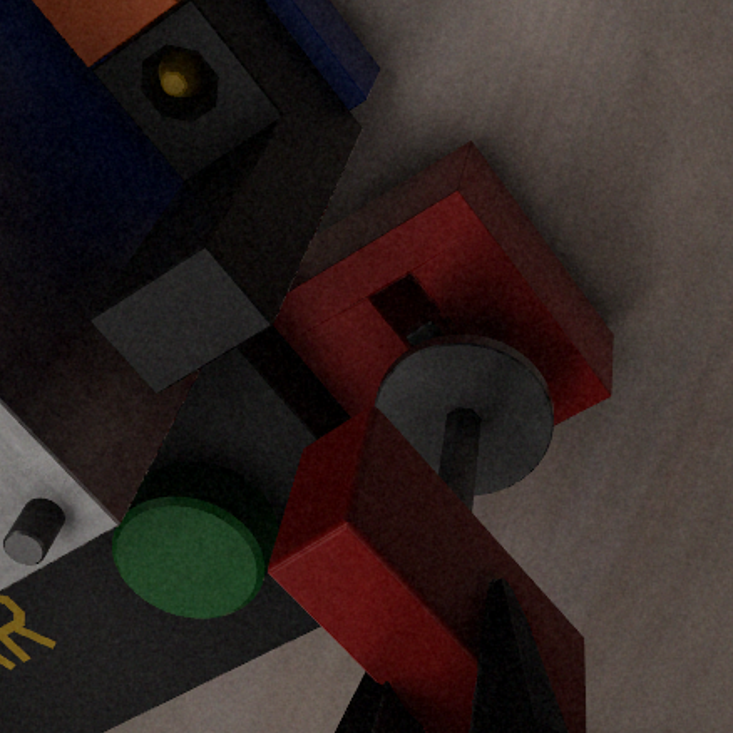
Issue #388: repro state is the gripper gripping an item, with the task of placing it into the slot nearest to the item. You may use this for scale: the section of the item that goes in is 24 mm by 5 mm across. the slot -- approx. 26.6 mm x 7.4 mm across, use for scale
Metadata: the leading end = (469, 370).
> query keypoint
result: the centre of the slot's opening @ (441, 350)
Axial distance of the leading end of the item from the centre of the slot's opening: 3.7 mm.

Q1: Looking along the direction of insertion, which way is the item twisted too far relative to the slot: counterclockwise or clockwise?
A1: counterclockwise
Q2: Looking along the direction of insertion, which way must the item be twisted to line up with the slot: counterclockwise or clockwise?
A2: clockwise
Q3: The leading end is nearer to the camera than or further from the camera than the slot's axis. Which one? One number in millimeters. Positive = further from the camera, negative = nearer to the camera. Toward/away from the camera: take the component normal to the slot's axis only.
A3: 0.1
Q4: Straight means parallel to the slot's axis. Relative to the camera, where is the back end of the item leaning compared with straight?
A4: Toward the camera
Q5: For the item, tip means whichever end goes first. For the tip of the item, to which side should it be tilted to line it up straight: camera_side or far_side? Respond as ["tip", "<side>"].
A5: ["tip", "camera_side"]
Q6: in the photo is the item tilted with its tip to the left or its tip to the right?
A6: left
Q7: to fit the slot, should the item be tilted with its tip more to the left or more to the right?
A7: right
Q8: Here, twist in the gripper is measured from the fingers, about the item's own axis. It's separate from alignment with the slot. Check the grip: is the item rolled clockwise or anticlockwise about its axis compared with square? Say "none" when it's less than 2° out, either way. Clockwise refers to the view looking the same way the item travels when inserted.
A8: Anticlockwise
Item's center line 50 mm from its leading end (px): (444, 576)
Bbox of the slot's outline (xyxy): [370, 273, 511, 422]
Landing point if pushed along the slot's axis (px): (472, 357)
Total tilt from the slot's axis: 4°
